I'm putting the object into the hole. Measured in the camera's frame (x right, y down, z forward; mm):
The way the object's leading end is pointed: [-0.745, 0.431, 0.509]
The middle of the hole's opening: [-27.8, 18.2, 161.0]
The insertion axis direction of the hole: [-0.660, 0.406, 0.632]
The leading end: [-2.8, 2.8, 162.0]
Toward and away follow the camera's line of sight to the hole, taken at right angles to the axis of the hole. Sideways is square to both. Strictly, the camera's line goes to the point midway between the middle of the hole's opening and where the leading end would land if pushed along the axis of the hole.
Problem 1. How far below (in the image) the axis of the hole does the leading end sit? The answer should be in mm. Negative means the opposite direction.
-0.3

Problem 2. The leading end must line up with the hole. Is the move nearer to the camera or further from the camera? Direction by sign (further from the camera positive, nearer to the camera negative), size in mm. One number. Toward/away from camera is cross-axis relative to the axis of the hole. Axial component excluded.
-19.3

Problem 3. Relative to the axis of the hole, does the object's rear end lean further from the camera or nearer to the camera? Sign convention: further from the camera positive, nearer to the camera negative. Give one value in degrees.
+9
